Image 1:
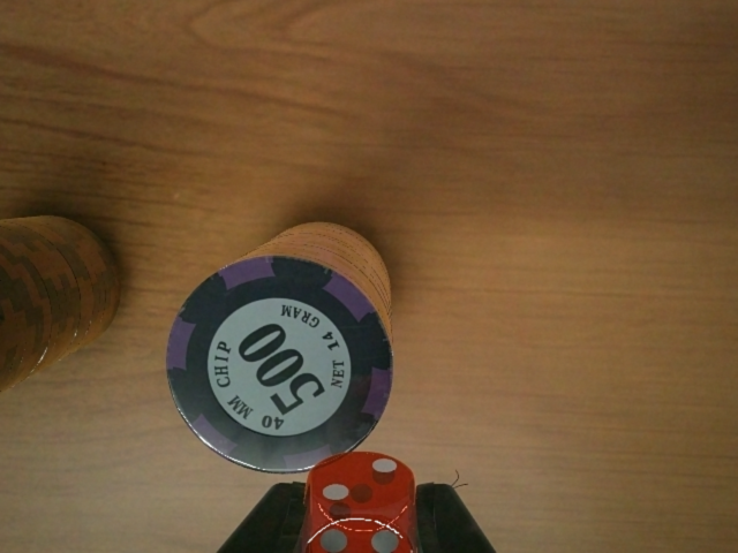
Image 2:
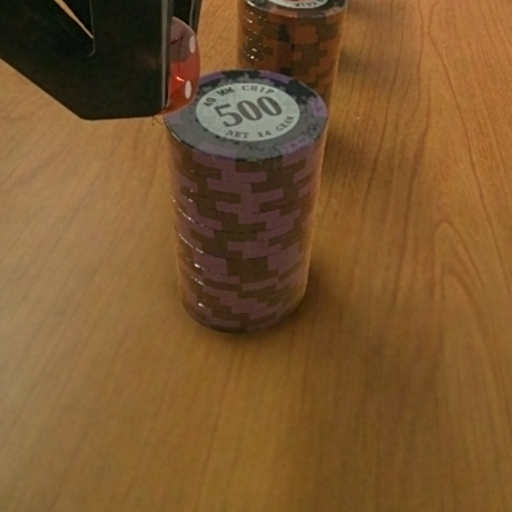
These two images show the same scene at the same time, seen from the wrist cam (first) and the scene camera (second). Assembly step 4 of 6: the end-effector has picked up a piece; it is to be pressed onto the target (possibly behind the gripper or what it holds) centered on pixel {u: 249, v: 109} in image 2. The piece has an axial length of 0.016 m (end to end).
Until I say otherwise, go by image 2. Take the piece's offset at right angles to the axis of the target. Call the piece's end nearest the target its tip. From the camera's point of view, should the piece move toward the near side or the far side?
Toward the far side.
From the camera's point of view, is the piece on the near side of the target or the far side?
The near side.
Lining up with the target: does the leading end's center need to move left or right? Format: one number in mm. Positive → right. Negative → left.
19.9
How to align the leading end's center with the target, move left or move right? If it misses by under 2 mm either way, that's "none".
right
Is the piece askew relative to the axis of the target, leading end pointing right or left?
right
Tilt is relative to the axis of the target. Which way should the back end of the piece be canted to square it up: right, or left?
It should be canted right.
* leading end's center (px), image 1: (361, 493)
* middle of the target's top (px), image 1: (279, 368)
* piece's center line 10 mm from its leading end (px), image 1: (360, 534)
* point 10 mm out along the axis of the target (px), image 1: (268, 387)
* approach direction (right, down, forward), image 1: [0.02, -0.16, 0.99]
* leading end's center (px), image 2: (157, 95)
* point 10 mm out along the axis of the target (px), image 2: (250, 77)
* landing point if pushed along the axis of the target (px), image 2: (160, 137)
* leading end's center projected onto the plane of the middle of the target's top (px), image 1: (363, 460)
